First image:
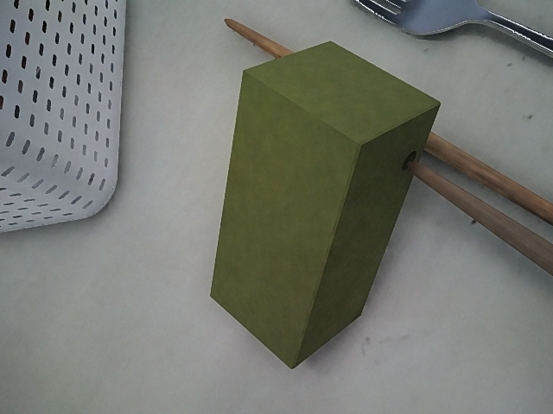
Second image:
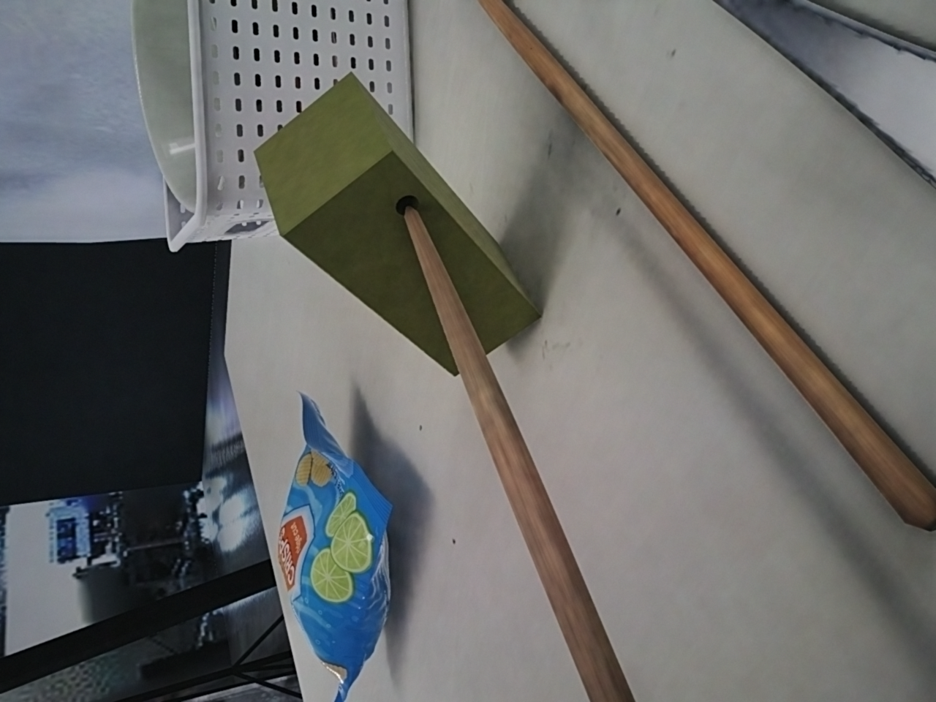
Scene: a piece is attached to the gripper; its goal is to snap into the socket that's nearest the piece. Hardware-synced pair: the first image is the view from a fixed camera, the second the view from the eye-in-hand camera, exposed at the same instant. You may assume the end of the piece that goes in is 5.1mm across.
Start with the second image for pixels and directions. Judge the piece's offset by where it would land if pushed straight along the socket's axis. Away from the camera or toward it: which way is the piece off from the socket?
away
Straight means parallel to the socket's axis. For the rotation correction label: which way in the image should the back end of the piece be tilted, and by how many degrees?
Right, 2.7°
